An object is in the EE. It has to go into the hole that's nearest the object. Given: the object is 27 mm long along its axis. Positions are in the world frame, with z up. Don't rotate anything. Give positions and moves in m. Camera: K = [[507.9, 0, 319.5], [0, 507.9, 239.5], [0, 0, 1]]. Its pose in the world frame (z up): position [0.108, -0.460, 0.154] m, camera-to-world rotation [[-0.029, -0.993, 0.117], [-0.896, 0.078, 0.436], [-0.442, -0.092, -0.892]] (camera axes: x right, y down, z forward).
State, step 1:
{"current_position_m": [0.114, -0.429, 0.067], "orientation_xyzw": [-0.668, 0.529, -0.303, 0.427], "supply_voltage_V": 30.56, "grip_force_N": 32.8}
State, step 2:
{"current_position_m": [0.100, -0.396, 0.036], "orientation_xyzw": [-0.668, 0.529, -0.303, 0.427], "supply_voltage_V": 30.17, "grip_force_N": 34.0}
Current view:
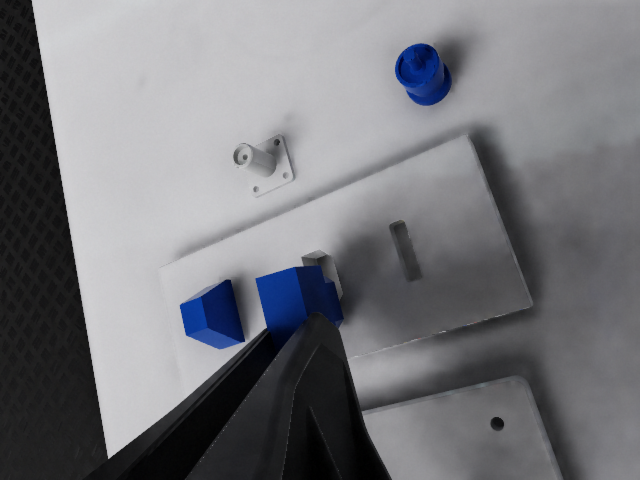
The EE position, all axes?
[0.100, -0.396, 0.036]
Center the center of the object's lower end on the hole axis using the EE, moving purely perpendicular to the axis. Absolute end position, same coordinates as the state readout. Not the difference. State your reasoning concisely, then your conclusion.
Now at [0.100, -0.396, 0.036]
Move by [0.007, 0.002, 0.000]
x: 0.100 + 0.007 = 0.107
y: -0.396 + 0.002 = -0.394
z: 0.036 + 0.000 = 0.036
=> [0.107, -0.394, 0.036]
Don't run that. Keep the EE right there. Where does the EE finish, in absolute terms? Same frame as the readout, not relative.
[0.100, -0.396, 0.036]
